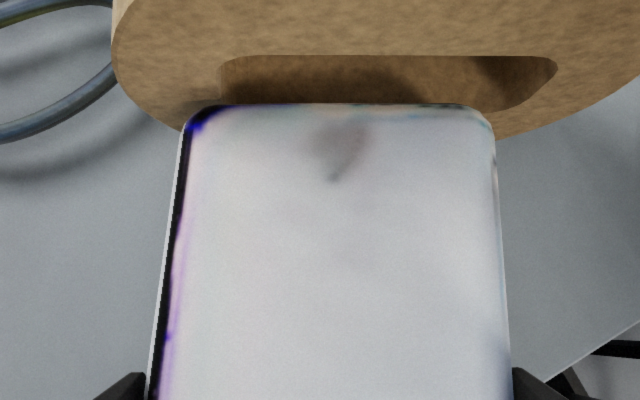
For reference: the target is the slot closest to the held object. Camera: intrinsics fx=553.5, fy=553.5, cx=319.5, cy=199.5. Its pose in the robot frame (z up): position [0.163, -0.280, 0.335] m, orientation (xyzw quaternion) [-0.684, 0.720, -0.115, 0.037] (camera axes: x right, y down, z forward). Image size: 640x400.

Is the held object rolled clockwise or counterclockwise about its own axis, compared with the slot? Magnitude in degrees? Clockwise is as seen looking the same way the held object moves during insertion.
counterclockwise, 9°
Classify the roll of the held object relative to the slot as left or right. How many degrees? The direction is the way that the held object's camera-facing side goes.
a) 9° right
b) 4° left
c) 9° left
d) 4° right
c
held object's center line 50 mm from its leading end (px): (330, 326)
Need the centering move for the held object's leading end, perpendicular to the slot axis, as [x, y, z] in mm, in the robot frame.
[-0.2, -9.7, 10.4]
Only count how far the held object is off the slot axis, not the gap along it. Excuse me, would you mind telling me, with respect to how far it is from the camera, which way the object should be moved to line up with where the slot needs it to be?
Nearer the camera
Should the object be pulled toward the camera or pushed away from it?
pulled
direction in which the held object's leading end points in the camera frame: [0.04, -0.94, 0.34]
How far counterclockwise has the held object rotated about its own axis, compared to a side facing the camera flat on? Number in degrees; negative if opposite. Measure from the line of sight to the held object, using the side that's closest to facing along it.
4
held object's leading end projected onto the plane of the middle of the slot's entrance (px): (336, 105)
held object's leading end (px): (336, 119)
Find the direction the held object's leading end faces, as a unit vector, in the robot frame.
[0.99, -0.11, -0.12]
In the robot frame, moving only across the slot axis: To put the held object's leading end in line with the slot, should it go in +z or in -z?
+z
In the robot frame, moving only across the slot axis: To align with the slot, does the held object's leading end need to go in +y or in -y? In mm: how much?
-y, 9.7 mm
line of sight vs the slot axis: 67°
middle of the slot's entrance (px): (383, 88)
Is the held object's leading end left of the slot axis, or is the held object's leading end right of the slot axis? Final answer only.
left
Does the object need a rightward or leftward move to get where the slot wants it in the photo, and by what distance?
Rightward, 11.5 mm
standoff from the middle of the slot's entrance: 3.6 mm
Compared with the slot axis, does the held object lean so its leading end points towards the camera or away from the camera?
away
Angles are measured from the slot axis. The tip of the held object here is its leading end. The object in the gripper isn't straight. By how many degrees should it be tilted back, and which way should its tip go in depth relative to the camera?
8°, tip toward the camera
